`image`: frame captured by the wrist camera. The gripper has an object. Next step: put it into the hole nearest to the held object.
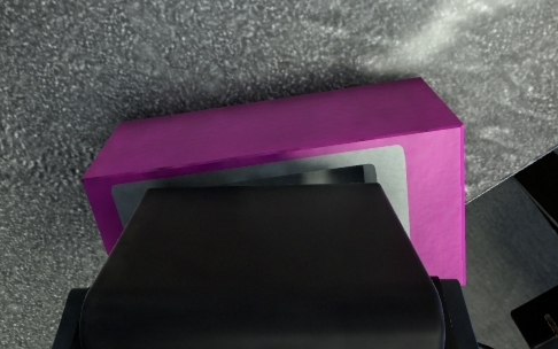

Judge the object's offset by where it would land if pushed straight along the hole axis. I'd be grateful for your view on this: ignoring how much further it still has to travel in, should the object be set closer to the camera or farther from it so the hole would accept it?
closer

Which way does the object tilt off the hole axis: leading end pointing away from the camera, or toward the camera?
away

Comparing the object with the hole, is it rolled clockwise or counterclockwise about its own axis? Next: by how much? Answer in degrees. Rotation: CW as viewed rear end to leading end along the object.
clockwise, 7°

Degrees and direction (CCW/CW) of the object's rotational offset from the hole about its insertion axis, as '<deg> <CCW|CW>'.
7 CW

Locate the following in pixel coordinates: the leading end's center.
(265, 243)

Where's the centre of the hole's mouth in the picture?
(266, 234)

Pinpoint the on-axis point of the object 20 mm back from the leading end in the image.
(264, 281)

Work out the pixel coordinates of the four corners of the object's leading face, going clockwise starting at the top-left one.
(146, 187), (382, 181), (378, 297), (158, 300)

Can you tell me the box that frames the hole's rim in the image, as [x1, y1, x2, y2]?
[140, 162, 385, 297]

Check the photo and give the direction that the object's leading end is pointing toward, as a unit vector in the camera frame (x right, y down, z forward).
[0.03, -0.27, 0.96]

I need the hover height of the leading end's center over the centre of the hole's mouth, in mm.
3.6 mm

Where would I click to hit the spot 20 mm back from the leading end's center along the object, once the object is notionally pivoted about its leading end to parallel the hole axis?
(265, 288)

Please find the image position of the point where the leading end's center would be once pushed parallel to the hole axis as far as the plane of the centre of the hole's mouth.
(265, 236)

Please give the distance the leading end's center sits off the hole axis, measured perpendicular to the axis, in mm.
0.9 mm
